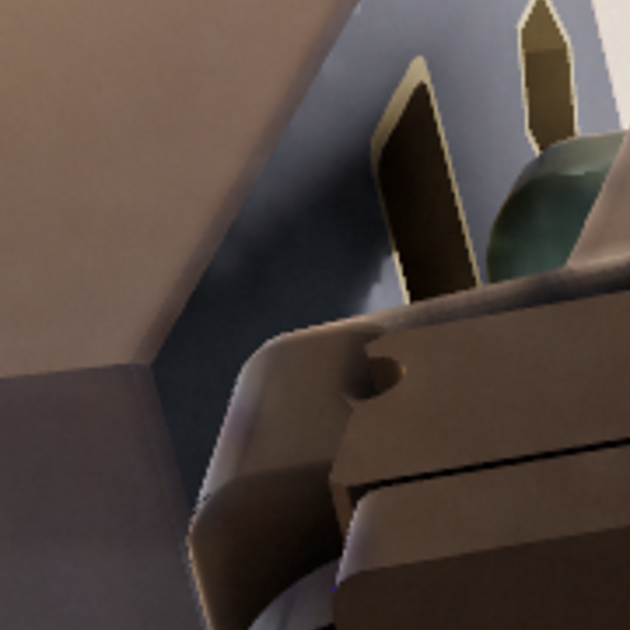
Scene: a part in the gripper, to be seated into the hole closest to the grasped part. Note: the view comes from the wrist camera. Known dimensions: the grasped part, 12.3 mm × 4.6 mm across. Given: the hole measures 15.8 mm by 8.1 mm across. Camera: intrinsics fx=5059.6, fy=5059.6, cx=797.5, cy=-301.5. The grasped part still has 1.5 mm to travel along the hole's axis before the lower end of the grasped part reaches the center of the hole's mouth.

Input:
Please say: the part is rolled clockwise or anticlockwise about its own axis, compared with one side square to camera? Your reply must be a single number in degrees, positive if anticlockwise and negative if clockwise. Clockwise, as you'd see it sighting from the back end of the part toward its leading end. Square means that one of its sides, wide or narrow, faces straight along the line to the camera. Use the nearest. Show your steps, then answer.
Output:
Across its leading end, its midline runs from (477, 188) to (537, 436)
Square to the camera, that would run from (491, 176) to (524, 451)
So it's rolled about 24° anticlockwise
Answer: 24
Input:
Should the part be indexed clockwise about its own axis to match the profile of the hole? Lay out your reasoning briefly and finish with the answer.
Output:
Across its leading end, its midline runs from (477, 188) to (537, 436)
Matched to the hole, that would run from (476, 191) to (538, 433)
So it's rolled about 2° clockwise
Answer: no
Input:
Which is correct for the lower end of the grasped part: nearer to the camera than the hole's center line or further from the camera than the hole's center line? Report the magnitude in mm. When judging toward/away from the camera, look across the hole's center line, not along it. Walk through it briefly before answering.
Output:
Leading end at (507, 313), hole at (447, 305)
Gap along the axis ≈ 1.5 mm
Pushed straight in, it lands at (470, 317)
Its miss has a component of 21.5 px further from the camera
Scale that way ≈ 7.76 px/mm
Offset = 21.5 / 7.76 = 2.8 mm
Answer: further, 2.8 mm
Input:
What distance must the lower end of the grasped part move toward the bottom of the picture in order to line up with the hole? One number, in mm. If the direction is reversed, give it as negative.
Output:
-0.6
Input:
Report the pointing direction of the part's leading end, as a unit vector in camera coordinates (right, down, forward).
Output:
[-0.97, 0.15, 0.21]
